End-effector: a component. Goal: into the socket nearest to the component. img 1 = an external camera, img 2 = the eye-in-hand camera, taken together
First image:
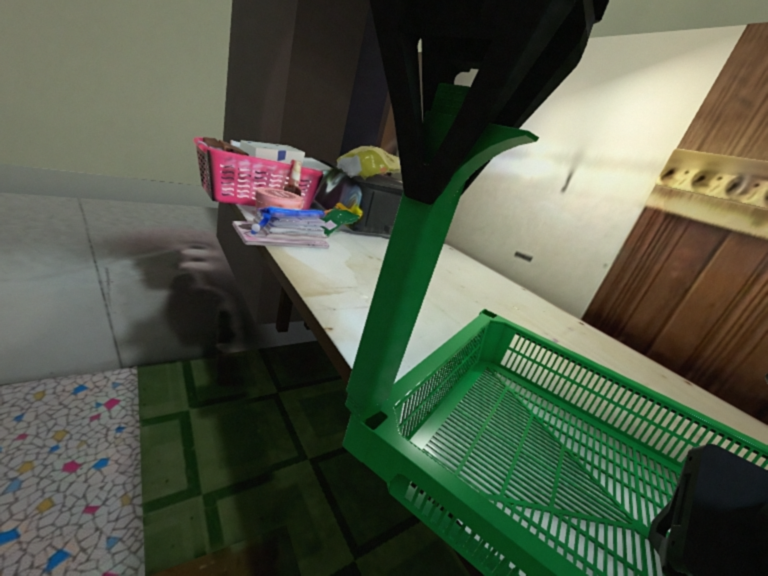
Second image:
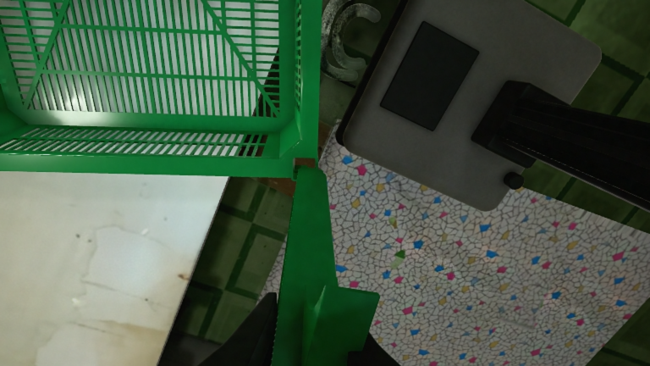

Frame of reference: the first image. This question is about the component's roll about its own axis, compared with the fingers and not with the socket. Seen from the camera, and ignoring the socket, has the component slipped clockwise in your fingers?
Yes

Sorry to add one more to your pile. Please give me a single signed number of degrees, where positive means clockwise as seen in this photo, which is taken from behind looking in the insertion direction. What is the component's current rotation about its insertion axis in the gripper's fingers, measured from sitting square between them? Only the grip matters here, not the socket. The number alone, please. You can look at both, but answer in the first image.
10.2

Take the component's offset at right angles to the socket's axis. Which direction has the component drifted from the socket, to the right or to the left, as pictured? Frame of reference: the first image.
It has drifted to the left.

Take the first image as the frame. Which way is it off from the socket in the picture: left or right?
Left

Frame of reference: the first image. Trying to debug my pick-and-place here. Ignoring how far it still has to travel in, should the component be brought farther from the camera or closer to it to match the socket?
Farther

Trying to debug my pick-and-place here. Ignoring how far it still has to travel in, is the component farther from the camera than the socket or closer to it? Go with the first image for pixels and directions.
Closer

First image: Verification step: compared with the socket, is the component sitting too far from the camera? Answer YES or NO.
NO

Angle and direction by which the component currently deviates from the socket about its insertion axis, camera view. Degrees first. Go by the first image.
9.8° clockwise

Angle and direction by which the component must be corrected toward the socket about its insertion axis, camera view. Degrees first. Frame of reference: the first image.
9.8° counterclockwise
